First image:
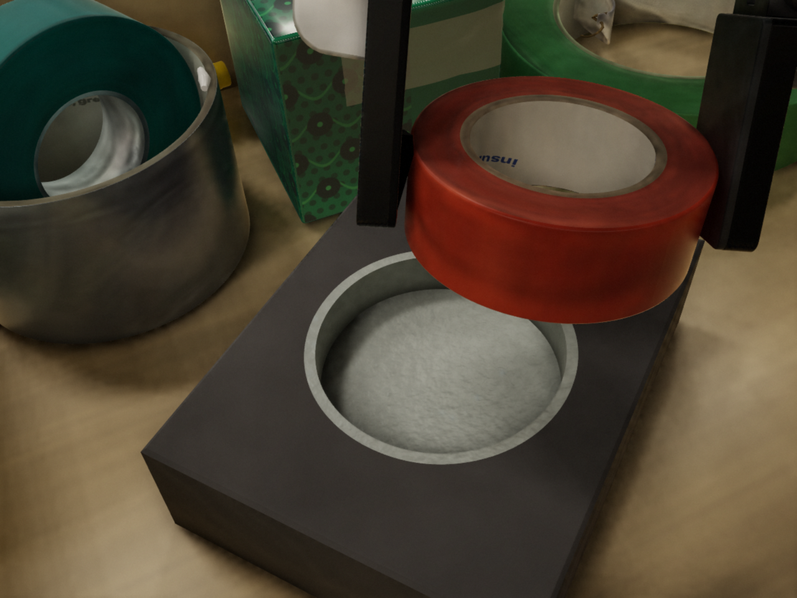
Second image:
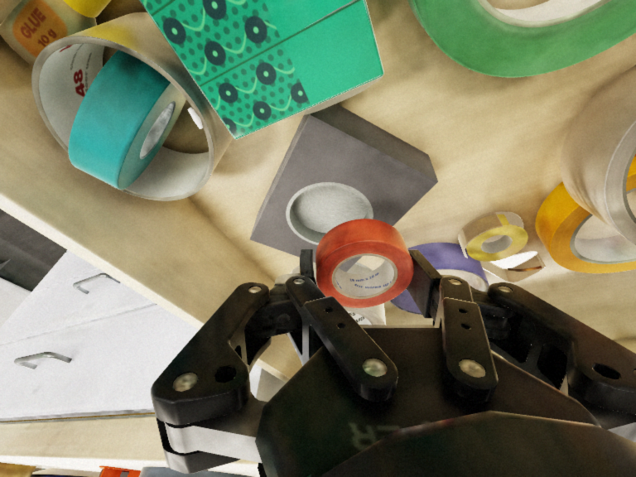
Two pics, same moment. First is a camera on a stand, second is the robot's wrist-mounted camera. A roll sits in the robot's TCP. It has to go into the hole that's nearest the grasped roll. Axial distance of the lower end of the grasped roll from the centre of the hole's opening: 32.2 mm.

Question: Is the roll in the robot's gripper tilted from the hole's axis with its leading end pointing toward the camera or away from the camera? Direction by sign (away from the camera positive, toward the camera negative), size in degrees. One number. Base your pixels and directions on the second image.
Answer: 8
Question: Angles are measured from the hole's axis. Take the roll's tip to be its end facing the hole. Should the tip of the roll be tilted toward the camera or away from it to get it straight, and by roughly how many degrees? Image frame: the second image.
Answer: Toward the camera, 8°
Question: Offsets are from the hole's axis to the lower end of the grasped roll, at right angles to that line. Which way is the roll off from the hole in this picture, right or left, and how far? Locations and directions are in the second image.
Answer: Right, 19.7 mm
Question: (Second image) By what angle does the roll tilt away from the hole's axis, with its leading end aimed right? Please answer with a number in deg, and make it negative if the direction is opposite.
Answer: -5
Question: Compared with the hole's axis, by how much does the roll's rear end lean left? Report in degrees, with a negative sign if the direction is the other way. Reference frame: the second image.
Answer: -5
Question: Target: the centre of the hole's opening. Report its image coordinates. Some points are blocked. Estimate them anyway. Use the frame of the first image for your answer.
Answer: (440, 345)
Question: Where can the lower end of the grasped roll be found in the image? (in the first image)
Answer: (545, 231)
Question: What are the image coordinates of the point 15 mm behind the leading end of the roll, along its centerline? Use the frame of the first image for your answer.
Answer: (558, 162)
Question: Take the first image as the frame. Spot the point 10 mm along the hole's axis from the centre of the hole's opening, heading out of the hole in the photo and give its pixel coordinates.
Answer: (440, 314)
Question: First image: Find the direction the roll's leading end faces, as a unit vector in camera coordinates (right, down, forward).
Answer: [-0.05, 0.77, 0.63]
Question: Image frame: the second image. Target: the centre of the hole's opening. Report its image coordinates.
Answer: (329, 217)
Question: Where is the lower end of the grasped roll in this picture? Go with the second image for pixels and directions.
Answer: (360, 254)
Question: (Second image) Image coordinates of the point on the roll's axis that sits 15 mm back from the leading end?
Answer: (363, 272)
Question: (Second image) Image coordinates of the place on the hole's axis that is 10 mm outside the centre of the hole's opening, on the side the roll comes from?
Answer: (328, 228)
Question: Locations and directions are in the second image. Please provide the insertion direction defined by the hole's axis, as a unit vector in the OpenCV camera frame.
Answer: [0.06, -0.73, 0.68]
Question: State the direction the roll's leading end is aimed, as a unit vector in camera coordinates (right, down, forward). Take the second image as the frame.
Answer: [-0.01, -0.63, 0.78]
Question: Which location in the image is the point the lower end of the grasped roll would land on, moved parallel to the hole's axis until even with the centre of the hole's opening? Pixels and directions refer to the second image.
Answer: (358, 217)
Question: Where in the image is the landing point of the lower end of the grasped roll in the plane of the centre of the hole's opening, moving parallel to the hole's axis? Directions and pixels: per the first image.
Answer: (531, 340)
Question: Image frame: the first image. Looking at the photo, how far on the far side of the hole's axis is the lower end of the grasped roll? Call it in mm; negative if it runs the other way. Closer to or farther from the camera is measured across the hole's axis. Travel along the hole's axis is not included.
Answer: 3.0
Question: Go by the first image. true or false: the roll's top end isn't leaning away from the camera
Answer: false
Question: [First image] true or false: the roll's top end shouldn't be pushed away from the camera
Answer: true
